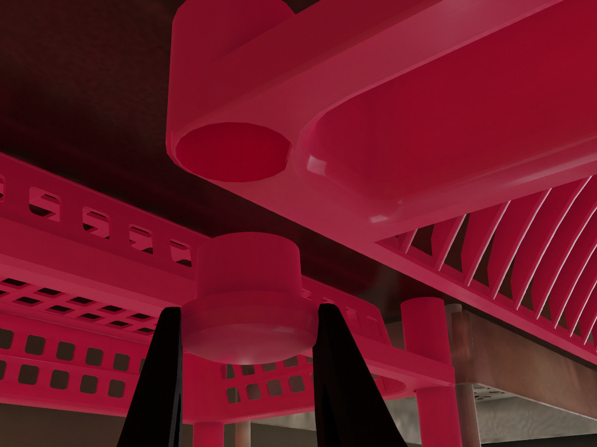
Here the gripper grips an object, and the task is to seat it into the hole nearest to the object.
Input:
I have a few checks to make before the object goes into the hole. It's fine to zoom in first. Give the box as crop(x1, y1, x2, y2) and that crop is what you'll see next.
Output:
crop(20, 80, 360, 420)
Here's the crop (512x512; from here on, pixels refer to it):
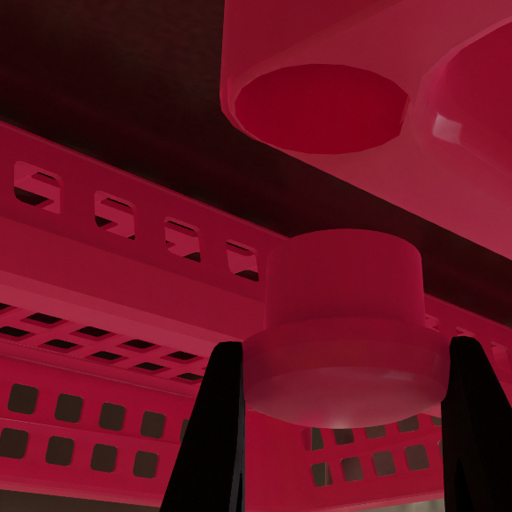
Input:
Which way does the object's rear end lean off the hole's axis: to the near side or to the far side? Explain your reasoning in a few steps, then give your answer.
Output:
Leading end at (344, 261)
20 mm back along its center line: (346, 397)
If it were straight, that would be at (344, 399)
The difference has a component of 1.5 px to the near side
At about 1.8 px/mm, that's 1.5 / 1.8 = 0.8 mm
Its rear end leans asin(0.8 / 20) = 2° that way, so its leading end points to the far side
Answer: near side
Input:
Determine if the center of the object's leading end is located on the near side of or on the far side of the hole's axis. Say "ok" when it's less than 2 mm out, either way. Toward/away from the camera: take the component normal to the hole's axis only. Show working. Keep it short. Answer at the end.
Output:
Leading end at (344, 261), hole at (325, 112)
Gap along the axis ≈ 15.1 mm
Pushed straight in, it lands at (344, 168)
Its miss has a component of 55.7 px to the far side
Scale that way ≈ 3.35 px/mm
Offset = 55.7 / 3.35 = 16.6 mm
Answer: far side
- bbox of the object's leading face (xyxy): [266, 228, 421, 291]
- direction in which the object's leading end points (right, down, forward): [-0.04, -0.90, 0.44]
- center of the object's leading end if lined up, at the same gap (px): (324, 214)
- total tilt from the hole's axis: 2 degrees
